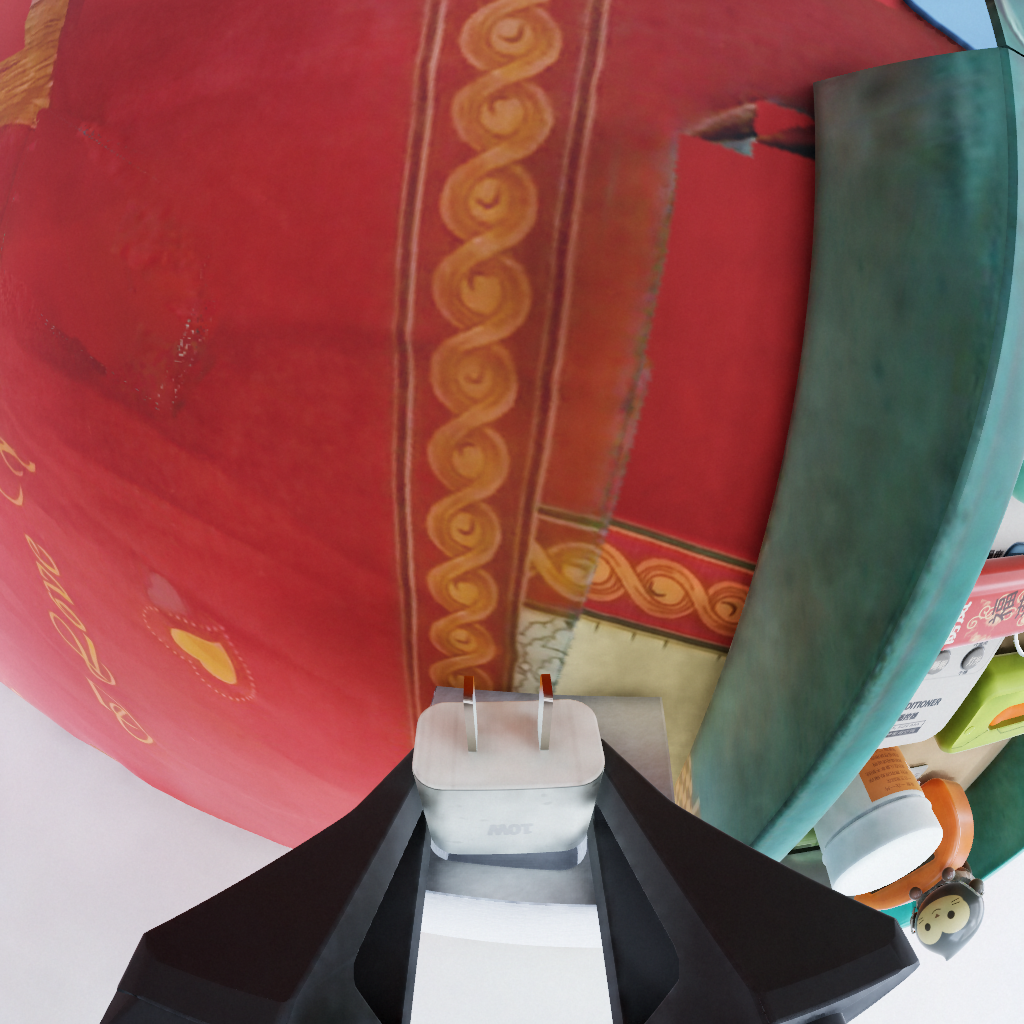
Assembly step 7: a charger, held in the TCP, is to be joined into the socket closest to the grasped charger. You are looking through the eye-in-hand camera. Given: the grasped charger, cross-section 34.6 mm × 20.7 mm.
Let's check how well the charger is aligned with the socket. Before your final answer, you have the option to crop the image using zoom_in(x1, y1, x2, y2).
zoom_in(360, 630, 650, 920)
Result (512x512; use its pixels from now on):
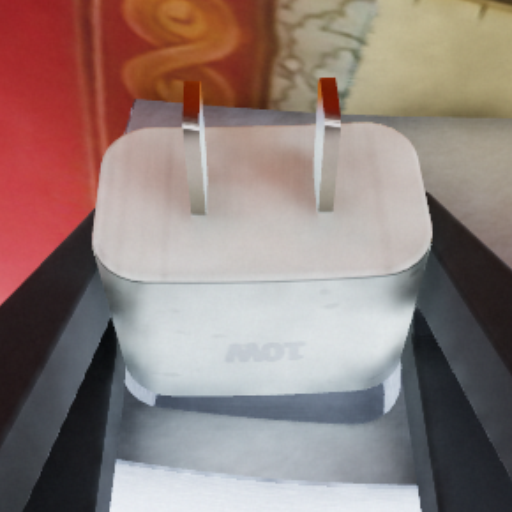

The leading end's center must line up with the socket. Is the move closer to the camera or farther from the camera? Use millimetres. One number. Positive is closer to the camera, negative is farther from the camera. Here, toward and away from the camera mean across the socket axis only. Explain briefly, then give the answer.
Leading end at (262, 328), socket at (263, 345)
Gap along the axis ≈ 2.0 mm
Pushed straight in, it lands at (262, 334)
Its miss has a component of 10.2 px farther from the camera
Scale that way ≈ 6.56 px/mm
Offset = 10.2 / 6.56 = 1.6 mm
Answer: 1.6

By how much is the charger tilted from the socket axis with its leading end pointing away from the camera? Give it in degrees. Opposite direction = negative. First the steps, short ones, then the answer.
Leading end at (262, 328)
30 mm back along its center line: (261, 199)
If it were straight, that would be at (254, 205)
The difference has a component of 5.9 px farther from the camera
At about 7.73 px/mm, that's 5.9 / 7.73 = 0.8 mm
Its back end leans asin(0.8 / 30) = 2° that way, so its leading end points closer to the camera
Answer: -2

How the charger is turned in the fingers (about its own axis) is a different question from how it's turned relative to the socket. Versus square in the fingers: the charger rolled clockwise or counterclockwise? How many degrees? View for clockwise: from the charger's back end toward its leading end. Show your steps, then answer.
Across its leading end, its midline runs from (127, 328) to (395, 321)
Square in the fingers, that would run from (127, 325) to (395, 323)
So it's rolled about 1° counterclockwise
Answer: counterclockwise, 1°

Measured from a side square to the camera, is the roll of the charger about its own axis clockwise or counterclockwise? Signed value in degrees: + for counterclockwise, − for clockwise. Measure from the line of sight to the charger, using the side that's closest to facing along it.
2

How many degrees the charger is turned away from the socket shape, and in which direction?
8° counterclockwise

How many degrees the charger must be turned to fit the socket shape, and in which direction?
8° clockwise

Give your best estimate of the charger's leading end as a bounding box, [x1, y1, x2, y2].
[125, 260, 398, 399]

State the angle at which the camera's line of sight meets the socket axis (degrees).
25°

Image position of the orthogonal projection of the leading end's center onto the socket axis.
(263, 338)

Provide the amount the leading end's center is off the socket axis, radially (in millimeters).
1.6 mm
